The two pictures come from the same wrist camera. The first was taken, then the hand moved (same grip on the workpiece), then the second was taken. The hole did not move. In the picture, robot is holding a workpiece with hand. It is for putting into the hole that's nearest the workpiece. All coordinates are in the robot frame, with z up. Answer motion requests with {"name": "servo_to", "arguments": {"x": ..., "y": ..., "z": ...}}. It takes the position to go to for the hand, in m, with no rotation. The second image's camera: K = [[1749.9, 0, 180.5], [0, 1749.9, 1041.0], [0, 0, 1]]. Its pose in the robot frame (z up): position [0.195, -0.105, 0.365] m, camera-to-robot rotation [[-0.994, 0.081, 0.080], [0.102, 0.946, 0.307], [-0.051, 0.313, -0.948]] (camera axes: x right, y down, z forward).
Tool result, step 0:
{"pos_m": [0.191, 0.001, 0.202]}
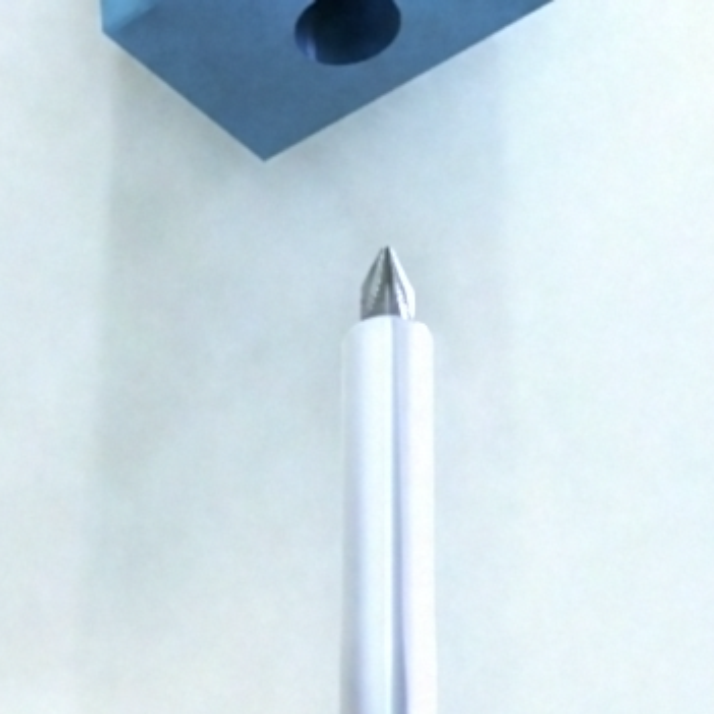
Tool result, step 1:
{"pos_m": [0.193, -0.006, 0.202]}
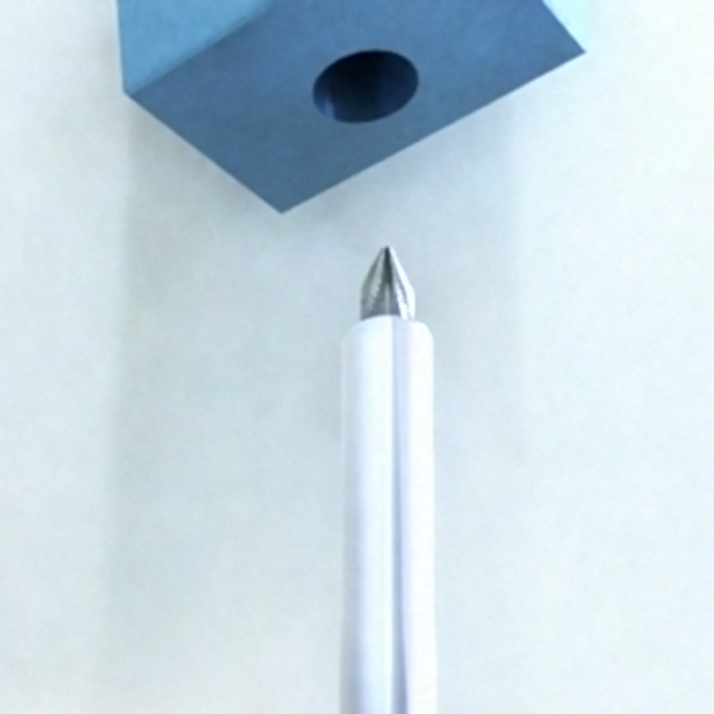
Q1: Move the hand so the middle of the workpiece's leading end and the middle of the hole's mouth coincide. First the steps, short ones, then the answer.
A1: Now at [0.193, -0.006, 0.202]
Move by [0.000, -0.019, -0.013]
x: 0.193 + 0.000 = 0.193
y: -0.006 - 0.019 = -0.025
z: 0.202 - 0.013 = 0.189
So: {"name": "servo_to", "arguments": {"x": 0.193, "y": -0.025, "z": 0.189}}

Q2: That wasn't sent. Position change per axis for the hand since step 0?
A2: [0.002, -0.007, 0.000]

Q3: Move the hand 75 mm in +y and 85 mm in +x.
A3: {"name": "servo_to", "arguments": {"x": 0.278, "y": 0.069, "z": 0.202}}
